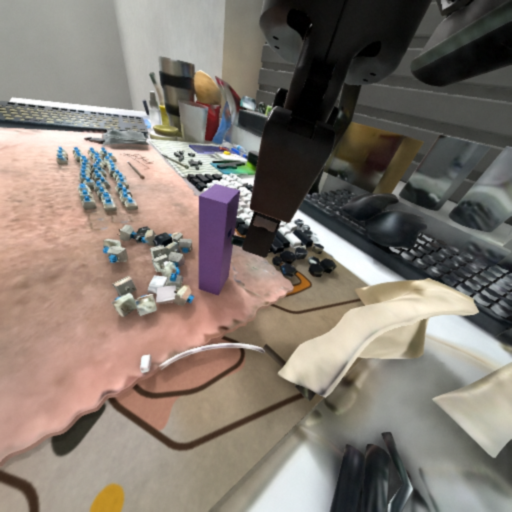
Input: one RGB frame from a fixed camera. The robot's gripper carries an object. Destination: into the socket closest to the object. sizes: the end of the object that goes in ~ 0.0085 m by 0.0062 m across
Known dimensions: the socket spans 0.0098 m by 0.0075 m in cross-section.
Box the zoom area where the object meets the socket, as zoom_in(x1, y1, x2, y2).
zoom_in(180, 170, 280, 270)
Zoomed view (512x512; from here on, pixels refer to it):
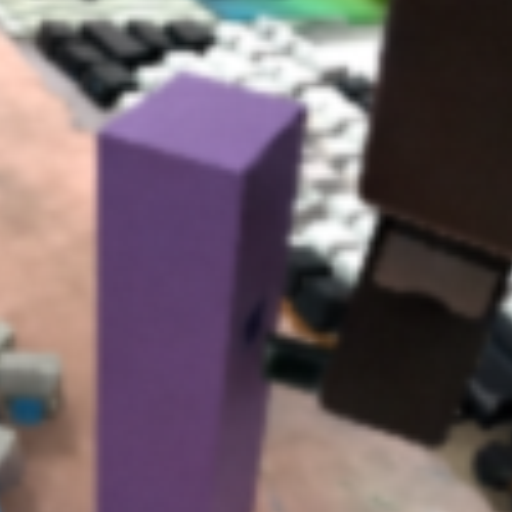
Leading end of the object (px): [260, 350]
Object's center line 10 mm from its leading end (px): [316, 368]
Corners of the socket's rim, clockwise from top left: [266, 292], [261, 329], [242, 357], [246, 319]
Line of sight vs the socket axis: 76°
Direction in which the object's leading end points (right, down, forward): [-0.95, -0.31, 0.03]
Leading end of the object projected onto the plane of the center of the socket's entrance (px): [251, 347]
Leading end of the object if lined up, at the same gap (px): [263, 327]
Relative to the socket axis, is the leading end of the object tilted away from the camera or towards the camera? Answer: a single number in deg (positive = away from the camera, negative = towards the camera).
-3
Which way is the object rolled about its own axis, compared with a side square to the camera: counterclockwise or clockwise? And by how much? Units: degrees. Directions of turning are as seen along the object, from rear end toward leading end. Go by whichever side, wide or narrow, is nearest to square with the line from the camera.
Can't tell exactly from this view: somewhere between 17° clockwise and 31° counterclockwise. A closer look or another angle would help.
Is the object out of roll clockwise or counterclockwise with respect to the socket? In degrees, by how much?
Unclear from this view: somewhere between 46° clockwise and 2° counterclockwise. A closer look or another angle would help.
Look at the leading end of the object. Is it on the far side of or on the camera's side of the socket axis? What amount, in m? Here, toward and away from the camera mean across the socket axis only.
Can't tell exactly from this view: somewhere between 0.0020 m to the camera's side and 0.0140 m to the far side. I'd look again from closer, or from another side.
